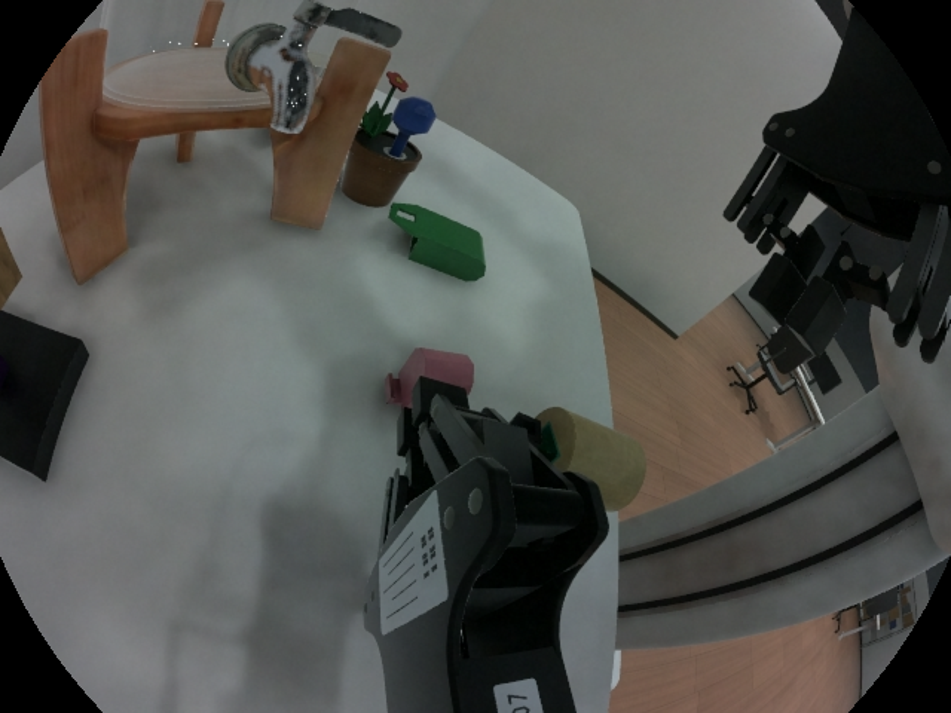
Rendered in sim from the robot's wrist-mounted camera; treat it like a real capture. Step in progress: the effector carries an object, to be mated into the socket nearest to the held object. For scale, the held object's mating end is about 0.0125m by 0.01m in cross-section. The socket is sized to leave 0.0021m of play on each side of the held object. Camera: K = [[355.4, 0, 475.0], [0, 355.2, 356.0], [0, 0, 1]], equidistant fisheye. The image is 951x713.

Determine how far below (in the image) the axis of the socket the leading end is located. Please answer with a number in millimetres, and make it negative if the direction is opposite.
-3.2
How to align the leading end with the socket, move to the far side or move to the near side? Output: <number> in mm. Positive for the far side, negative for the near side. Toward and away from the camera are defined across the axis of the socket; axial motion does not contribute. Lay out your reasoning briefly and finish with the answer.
Leading end at (535, 439), socket at (542, 450)
Gap along the axis ≈ 2.2 mm
Pushed straight in, it lands at (539, 440)
Its miss has a component of 6.2 px to the far side
Scale that way ≈ 1.39 px/mm
Offset = 6.2 / 1.39 = 4.5 mm
Answer: -4.5
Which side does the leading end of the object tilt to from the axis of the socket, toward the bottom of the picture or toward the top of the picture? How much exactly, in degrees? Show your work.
Leading end at (535, 439)
10 mm back along its center line: (514, 430)
If it were straight, that would be at (515, 431)
The difference has a component of 0.9 px toward the top of the picture
At about 2.52 px/mm, that's 0.9 / 2.52 = 0.4 mm
Its tail end leans asin(0.4 / 10) = 2° that way, so its leading end points toward the bottom of the picture
Answer: 2° down
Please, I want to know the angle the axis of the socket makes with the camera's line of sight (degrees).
55
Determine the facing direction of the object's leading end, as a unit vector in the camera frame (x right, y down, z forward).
[0.89, 0.41, 0.20]
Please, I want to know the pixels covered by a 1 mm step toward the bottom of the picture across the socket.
2.5
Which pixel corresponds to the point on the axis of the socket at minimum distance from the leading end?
(538, 448)
